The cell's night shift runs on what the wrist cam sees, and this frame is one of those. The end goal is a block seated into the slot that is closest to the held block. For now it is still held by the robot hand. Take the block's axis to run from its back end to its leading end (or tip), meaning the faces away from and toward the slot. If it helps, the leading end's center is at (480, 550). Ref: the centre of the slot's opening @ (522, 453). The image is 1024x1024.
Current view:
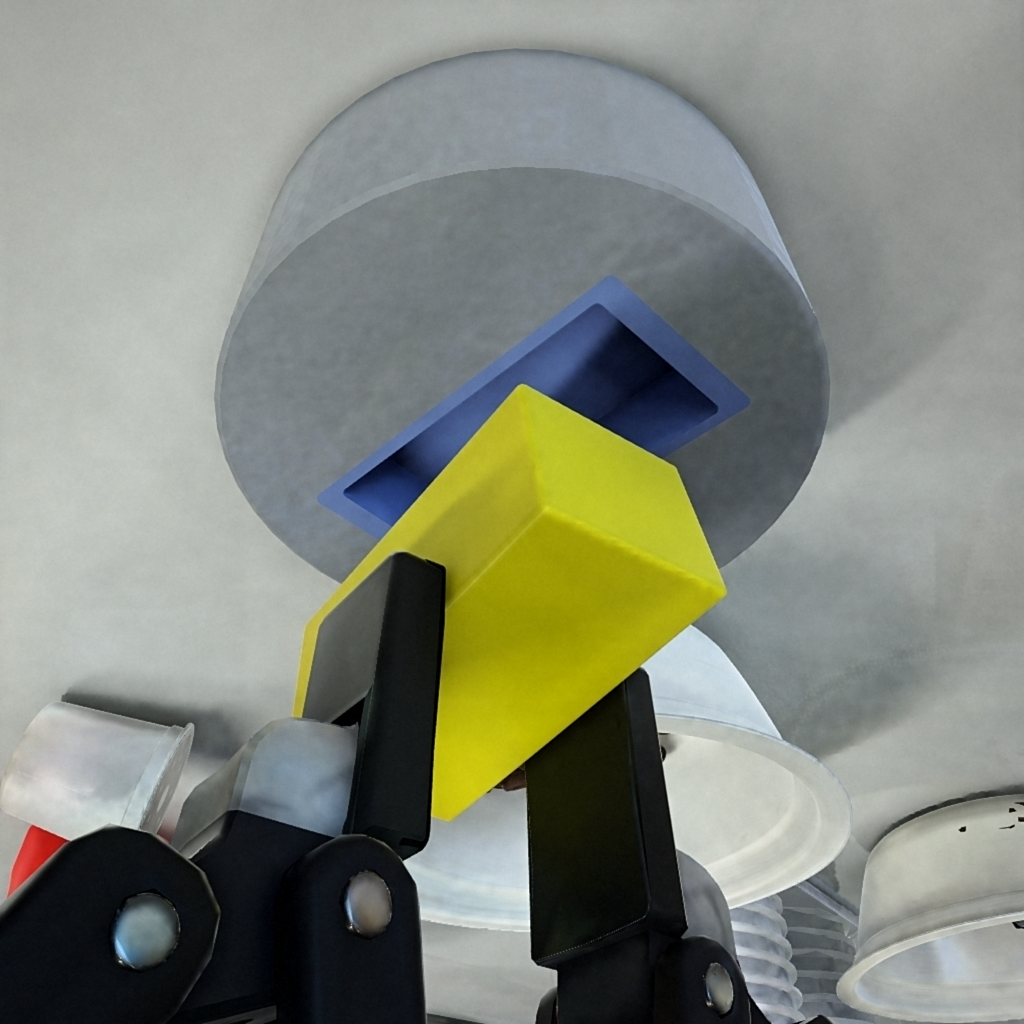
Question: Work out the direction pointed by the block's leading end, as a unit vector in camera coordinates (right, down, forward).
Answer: [-0.09, -0.63, 0.77]

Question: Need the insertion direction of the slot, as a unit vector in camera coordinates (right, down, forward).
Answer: [-0.01, -0.73, 0.69]

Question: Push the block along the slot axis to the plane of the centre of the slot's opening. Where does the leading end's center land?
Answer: (482, 455)

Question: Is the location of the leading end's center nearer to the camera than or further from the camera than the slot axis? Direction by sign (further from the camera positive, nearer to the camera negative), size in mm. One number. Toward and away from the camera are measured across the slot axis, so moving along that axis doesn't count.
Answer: 0

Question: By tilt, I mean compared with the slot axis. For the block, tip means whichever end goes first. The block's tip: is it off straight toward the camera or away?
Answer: Away, by 7°.

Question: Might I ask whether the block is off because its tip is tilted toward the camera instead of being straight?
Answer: No

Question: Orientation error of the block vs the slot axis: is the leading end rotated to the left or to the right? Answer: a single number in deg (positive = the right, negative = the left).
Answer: -4

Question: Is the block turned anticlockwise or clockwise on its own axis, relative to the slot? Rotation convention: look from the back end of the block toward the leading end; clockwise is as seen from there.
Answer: Anticlockwise

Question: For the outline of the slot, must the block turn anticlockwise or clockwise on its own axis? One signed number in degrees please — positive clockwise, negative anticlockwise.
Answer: 9
